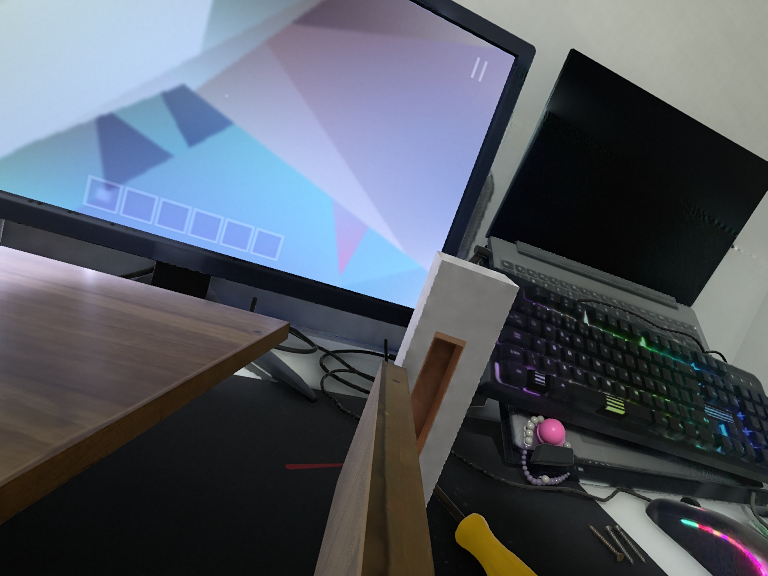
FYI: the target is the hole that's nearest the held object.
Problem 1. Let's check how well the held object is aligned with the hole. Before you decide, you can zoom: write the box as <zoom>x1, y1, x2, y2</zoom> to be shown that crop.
<zoom>180, 226, 530, 576</zoom>
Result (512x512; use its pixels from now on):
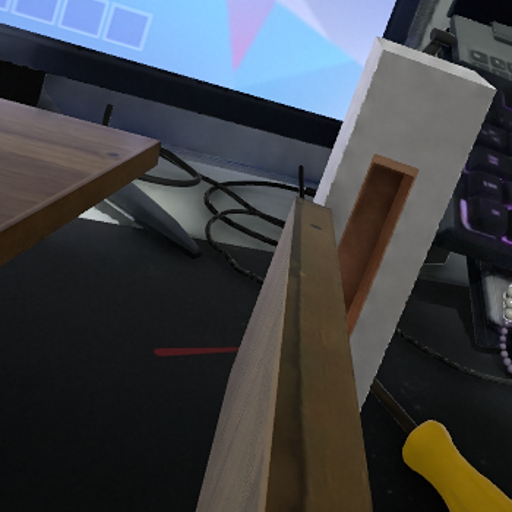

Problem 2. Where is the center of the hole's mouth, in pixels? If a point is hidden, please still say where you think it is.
[359, 255]

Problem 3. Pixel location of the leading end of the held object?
[280, 291]

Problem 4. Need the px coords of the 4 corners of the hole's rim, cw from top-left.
[373, 162], [414, 176], [346, 343], [307, 329]

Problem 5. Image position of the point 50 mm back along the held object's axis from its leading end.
[272, 358]

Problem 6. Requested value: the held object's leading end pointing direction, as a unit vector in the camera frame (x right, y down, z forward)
[0.02, -0.06, 1.00]

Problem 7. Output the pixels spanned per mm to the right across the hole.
2.8

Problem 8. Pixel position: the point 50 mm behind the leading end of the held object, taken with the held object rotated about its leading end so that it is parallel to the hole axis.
[266, 384]

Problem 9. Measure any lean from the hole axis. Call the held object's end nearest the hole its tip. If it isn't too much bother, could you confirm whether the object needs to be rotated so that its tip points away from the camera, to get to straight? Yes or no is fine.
No

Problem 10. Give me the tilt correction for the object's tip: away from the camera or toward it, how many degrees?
Toward the camera, 8°

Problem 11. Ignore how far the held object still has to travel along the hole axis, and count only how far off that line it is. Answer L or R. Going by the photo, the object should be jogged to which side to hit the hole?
R

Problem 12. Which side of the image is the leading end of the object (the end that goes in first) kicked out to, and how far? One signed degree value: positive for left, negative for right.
2°

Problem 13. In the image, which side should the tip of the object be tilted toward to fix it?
Right

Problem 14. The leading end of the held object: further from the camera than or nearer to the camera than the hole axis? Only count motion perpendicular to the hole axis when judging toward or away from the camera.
further
